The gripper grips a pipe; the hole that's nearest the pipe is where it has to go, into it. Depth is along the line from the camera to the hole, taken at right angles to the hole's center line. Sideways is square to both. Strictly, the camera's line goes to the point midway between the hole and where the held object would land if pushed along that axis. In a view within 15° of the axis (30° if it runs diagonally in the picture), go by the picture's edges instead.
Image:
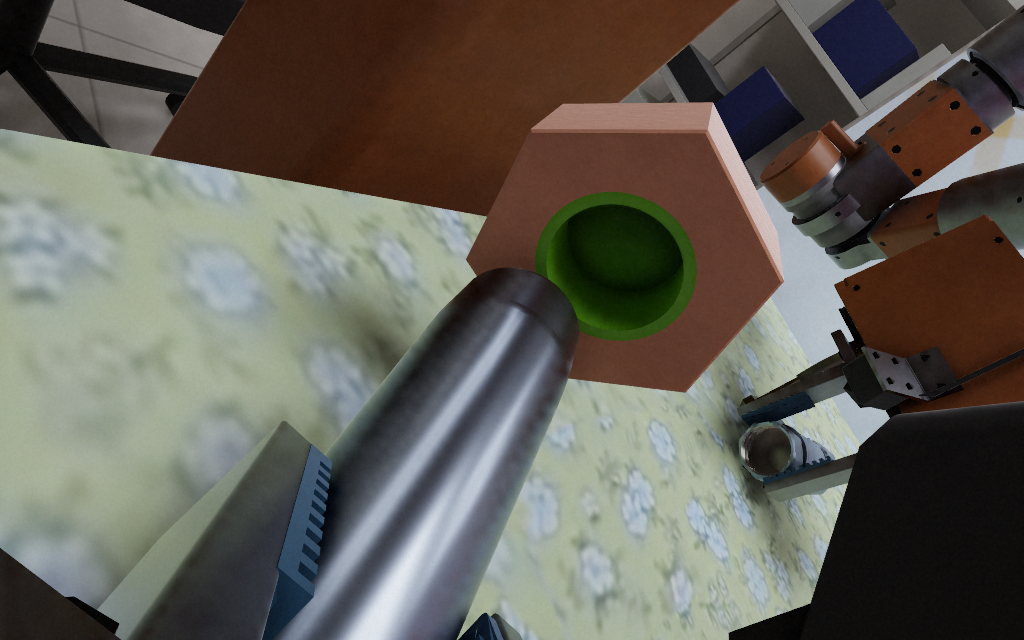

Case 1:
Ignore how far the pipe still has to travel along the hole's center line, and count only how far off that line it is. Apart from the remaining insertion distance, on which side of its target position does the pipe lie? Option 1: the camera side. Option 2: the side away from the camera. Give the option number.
2
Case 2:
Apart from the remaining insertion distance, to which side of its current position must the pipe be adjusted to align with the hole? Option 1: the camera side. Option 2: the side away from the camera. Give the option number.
1
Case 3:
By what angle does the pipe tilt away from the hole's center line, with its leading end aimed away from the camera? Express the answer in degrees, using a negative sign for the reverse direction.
-5.6
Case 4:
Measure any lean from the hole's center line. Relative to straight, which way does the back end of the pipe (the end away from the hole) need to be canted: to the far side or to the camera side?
Camera side
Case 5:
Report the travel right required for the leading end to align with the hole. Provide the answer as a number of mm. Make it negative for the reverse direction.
14.9
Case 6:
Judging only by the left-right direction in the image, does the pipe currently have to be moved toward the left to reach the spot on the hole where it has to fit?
No
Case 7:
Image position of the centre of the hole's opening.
[612, 270]
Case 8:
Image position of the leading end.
[520, 319]
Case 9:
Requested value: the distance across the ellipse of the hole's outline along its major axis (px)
138
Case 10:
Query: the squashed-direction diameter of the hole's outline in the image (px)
125
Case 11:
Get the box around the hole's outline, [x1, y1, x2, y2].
[546, 204, 683, 330]
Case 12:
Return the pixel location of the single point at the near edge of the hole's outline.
[645, 212]
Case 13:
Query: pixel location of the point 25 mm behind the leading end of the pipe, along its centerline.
[481, 383]
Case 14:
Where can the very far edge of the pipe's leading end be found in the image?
[501, 360]
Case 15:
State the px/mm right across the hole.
3.8
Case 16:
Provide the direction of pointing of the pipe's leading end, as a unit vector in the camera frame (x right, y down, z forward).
[0.34, -0.54, 0.77]
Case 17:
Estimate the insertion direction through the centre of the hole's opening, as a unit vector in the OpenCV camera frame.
[0.30, -0.47, 0.83]
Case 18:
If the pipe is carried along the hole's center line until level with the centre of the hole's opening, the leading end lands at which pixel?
[549, 272]
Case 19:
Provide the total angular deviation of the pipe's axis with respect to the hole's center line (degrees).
5.6
